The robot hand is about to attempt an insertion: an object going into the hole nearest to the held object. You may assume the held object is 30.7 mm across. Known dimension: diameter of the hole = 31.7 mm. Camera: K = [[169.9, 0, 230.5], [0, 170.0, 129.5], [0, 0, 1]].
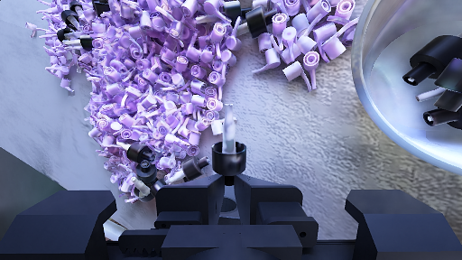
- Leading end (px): x=229, y=181
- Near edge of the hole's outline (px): x=220, y=211
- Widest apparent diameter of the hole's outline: 30 px
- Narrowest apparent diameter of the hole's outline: 15 px
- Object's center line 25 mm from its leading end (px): x=229, y=157
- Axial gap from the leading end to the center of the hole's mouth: 30 mm

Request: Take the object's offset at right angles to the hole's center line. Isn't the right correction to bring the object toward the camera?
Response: No

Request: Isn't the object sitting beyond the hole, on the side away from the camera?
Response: No

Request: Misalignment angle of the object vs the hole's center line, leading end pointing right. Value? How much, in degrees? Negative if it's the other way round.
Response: +5.9

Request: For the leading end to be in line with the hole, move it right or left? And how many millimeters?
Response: 5 mm left

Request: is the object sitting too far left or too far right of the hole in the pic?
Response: too far right

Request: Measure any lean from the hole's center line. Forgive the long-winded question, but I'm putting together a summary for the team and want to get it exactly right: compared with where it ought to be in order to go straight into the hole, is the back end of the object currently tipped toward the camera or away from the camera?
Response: Toward
